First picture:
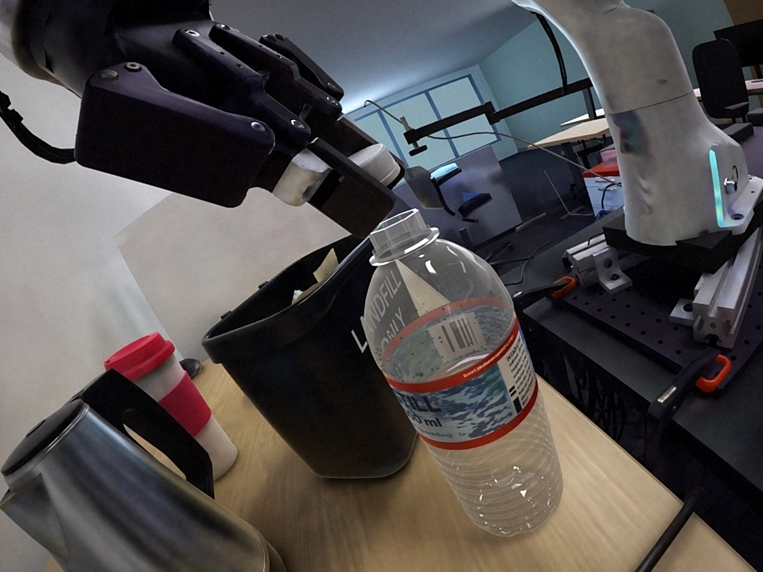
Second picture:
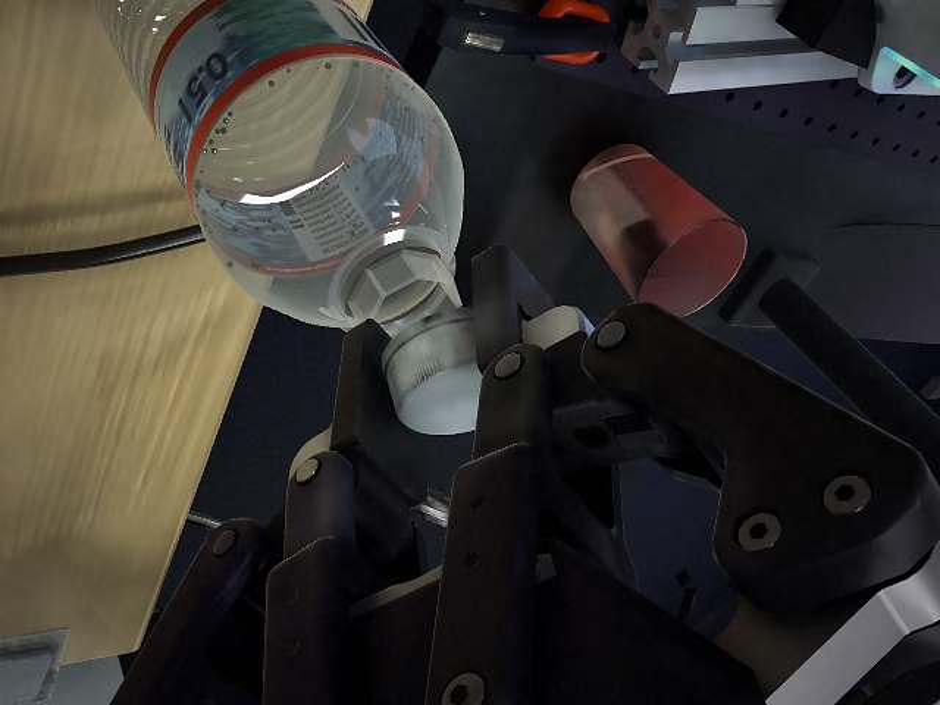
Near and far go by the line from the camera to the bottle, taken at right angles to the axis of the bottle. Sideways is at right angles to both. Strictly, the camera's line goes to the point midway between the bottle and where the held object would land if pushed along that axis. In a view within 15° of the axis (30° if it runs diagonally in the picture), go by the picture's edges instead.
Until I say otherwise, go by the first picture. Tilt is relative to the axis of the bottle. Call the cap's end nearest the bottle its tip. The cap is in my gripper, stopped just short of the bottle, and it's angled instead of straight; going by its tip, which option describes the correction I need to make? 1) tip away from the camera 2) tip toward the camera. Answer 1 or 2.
2
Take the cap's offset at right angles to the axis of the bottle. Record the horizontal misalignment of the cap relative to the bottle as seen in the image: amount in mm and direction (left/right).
2.0 mm left
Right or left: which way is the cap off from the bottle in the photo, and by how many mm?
Left, 2.0 mm
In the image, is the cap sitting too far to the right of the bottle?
No
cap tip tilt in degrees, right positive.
5
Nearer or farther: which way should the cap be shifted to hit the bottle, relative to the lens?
Nearer
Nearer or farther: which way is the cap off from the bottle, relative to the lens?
Farther
